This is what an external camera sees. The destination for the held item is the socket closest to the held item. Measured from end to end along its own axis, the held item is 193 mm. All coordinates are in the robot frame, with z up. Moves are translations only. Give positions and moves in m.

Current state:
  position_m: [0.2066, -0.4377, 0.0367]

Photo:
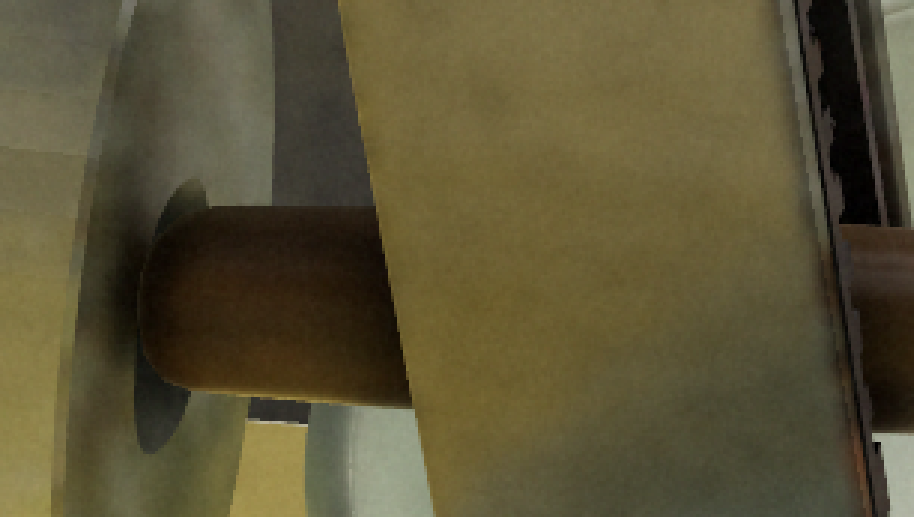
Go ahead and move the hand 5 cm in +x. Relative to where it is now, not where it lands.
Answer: [0.0500, 0.0000, 0.0000]
